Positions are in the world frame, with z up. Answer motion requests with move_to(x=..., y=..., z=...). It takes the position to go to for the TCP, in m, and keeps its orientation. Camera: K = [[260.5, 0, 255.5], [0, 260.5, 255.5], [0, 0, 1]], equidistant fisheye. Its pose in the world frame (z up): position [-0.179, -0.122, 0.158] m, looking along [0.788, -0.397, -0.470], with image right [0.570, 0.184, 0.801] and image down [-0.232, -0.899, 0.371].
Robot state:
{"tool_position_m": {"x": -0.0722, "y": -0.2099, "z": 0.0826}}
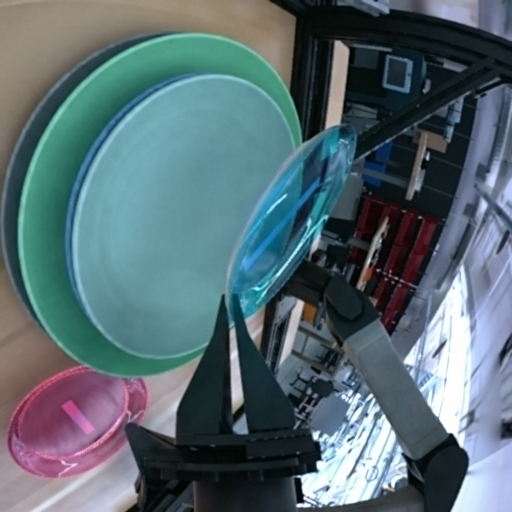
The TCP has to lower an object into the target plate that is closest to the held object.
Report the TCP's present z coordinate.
0.0826
